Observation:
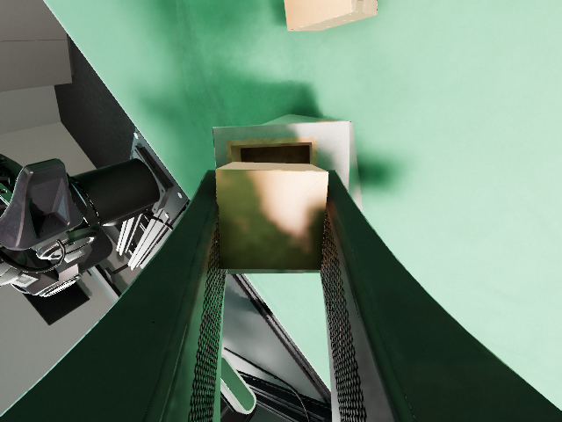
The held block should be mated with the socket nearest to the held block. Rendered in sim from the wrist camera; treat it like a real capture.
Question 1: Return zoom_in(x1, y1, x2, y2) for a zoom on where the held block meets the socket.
zoom_in(150, 110, 330, 290)
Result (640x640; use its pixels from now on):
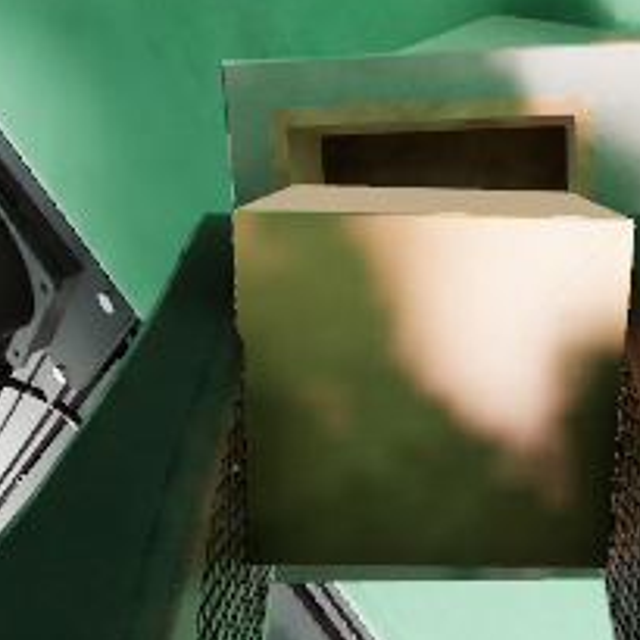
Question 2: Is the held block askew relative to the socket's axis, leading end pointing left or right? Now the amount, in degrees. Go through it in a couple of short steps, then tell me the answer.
Leading end at (431, 322)
20 mm back along its center line: (431, 369)
If it were straight, that would be at (410, 355)
The difference has a component of 21.3 px right
At about 11.04 px/mm, that's 21.3 / 11.04 = 1.9 mm
Its rear end leans asin(1.9 / 20) = 5° that way, so its leading end points left
Answer: left, 5°
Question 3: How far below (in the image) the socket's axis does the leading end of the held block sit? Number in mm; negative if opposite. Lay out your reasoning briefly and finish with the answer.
Leading end at (431, 322), socket at (436, 260)
Gap along the axis ≈ 6.9 mm
Pushed straight in, it lands at (436, 313)
Its miss has a component of 52.8 px down in the image
Scale that way ≈ 8.35 px/mm
Offset = 52.8 / 8.35 = 6.3 mm
Answer: +6.3
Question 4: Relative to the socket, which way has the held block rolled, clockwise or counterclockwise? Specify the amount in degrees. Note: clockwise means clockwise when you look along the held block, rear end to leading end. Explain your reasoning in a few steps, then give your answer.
Across its leading end, its midline runs from (293, 319) to (566, 324)
Matched to the socket, that would run from (294, 328) to (567, 315)
So it's rolled about 4° clockwise
Answer: clockwise, 4°
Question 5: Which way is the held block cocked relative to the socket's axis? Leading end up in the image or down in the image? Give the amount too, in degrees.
up, 4°
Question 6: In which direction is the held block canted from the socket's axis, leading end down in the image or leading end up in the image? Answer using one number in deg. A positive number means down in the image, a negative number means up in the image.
-4
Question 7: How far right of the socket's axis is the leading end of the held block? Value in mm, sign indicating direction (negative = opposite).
+0.1
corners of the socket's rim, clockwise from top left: (287, 126), (575, 113), (579, 390), (307, 396)
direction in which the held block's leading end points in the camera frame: [-0.04, -0.25, 0.97]
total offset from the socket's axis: 6.3 mm
